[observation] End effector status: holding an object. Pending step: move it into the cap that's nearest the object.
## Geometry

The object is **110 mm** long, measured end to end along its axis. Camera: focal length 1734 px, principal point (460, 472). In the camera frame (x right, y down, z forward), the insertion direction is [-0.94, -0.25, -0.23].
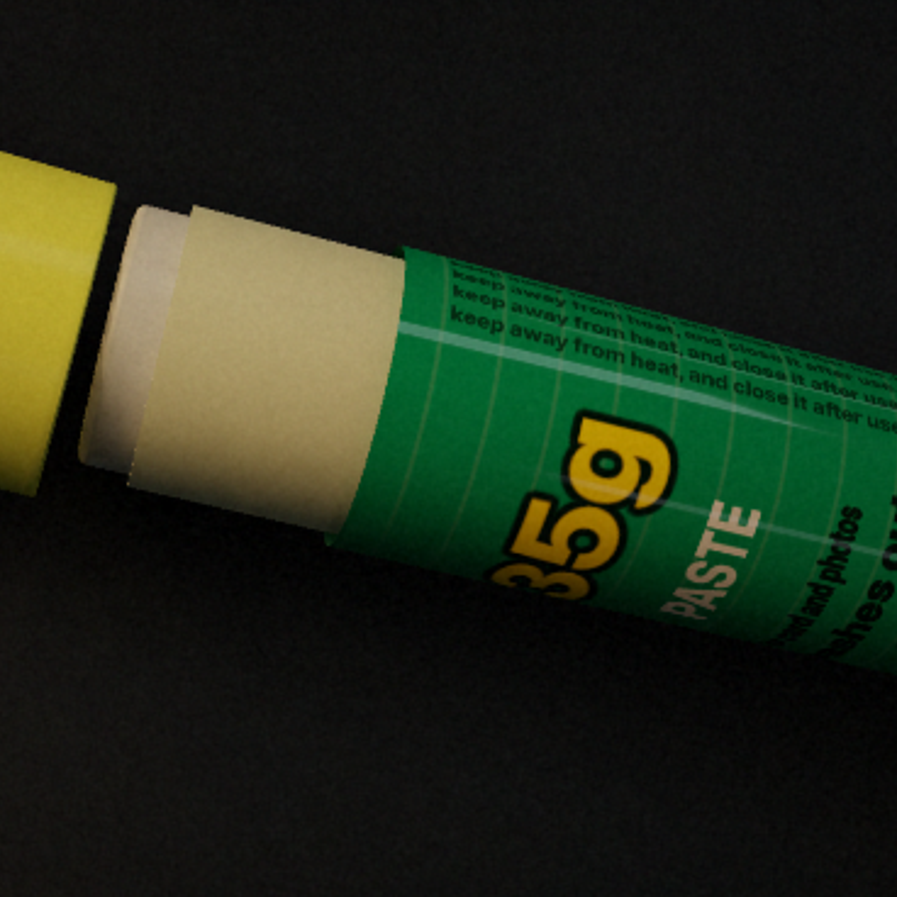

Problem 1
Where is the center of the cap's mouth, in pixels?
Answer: (76, 341)
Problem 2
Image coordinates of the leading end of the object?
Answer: (107, 333)
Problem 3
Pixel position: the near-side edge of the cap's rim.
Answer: (76, 342)
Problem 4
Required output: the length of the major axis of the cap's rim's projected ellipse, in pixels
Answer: 294 px
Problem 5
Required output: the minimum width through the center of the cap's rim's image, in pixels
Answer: 4 px
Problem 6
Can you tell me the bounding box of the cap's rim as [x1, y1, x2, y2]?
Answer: [38, 199, 114, 483]
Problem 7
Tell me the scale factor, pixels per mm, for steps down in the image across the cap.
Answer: 10.7
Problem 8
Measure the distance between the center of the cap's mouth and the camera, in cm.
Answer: 16.7 cm
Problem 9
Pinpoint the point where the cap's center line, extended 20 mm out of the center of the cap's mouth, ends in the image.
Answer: (282, 397)
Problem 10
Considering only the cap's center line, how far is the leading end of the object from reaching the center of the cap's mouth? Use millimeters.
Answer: 2.5 mm
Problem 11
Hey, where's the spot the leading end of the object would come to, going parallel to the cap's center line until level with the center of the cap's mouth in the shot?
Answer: (80, 325)
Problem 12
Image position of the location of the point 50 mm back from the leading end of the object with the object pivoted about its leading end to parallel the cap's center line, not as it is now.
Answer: (601, 467)
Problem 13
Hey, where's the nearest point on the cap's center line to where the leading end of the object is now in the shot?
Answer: (102, 348)
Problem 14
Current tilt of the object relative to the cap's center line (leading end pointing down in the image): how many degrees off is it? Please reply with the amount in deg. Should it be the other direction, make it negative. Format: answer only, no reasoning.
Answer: 2
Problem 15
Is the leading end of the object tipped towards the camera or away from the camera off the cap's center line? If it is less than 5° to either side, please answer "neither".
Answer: neither
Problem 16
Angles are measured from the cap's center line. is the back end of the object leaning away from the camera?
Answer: no
